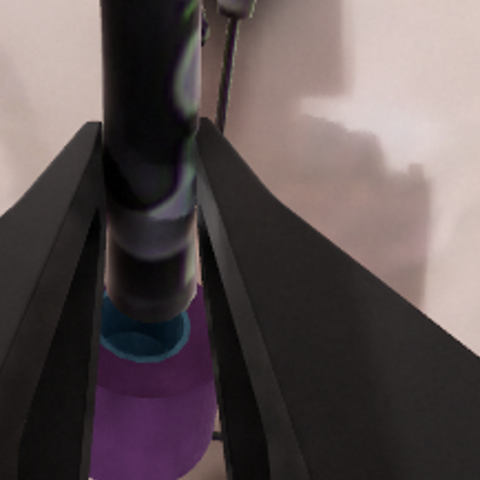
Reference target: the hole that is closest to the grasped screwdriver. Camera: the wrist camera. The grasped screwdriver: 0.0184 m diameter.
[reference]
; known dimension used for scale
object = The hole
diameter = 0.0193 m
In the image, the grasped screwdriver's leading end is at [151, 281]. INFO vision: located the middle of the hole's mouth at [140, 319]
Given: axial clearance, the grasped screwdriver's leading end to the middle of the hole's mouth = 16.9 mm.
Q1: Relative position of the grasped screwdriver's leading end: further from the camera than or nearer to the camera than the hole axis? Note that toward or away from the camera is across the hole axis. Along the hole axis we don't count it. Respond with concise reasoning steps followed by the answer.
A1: Leading end at [151, 281], hole at [140, 319]
Gap along the axis ≈ 16.9 mm
Pushed straight in, it lands at [141, 353]
Its miss has a component of 33.3 px nearer to the camera
Scale that way ≈ 3.79 px/mm
Offset = 33.3 / 3.79 = 8.8 mm
Answer: Nearer
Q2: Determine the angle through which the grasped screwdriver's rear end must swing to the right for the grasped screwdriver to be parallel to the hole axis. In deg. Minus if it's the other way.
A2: 5
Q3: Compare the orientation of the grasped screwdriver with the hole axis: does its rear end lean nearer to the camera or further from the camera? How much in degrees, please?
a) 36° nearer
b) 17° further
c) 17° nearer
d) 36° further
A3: c
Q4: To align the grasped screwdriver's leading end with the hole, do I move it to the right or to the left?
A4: Left
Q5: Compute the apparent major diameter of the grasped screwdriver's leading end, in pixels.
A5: 92
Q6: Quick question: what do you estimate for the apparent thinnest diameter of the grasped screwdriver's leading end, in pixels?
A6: 85
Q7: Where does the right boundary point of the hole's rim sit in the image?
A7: [184, 327]
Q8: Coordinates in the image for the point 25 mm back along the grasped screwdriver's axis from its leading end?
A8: [151, 193]
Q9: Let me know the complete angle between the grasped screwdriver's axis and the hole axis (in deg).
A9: 17
